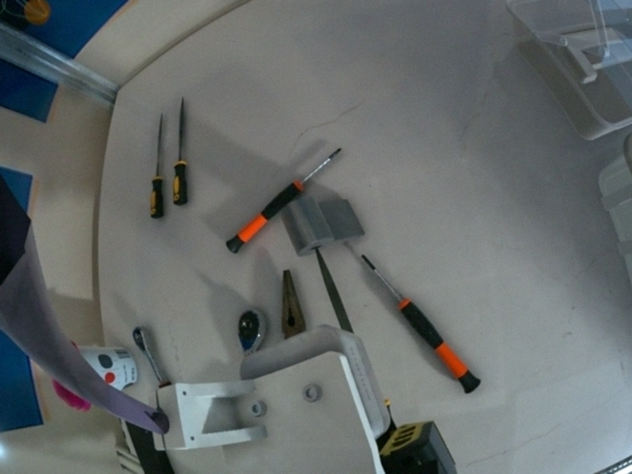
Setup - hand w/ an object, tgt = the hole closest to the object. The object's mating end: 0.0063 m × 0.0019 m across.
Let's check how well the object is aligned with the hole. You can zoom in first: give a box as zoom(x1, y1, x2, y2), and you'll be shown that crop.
zoom(280, 210, 380, 310)
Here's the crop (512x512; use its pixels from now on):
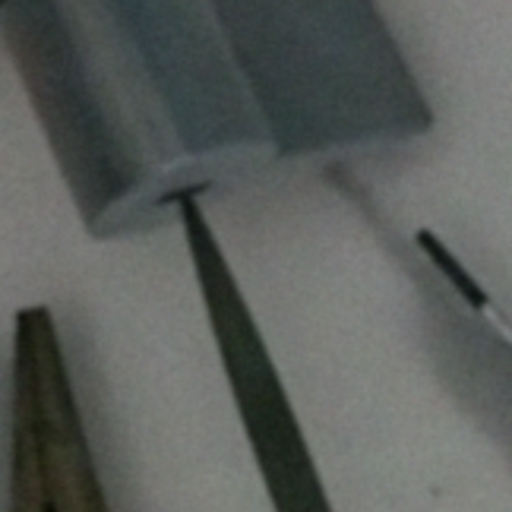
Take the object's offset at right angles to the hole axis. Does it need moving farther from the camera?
Yes.
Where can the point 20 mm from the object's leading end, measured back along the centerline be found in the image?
(232, 324)
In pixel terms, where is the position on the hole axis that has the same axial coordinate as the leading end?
(190, 207)
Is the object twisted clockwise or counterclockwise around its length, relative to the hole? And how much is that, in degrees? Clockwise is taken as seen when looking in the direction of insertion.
Hard to tell from this view: probably between 9° clockwise and 24° counterclockwise. I'd look again from closer, or from another side.
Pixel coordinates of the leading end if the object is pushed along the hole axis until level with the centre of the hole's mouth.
(178, 184)
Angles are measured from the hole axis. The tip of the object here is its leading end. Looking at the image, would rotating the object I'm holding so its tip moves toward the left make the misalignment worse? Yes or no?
No
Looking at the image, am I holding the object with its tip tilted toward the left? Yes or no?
No
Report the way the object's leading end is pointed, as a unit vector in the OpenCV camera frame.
[-0.32, -0.84, 0.43]
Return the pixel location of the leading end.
(185, 198)
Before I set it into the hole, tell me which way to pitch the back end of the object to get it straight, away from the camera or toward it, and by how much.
Away from the camera by 9°
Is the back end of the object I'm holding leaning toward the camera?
Yes.
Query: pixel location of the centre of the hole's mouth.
(183, 193)
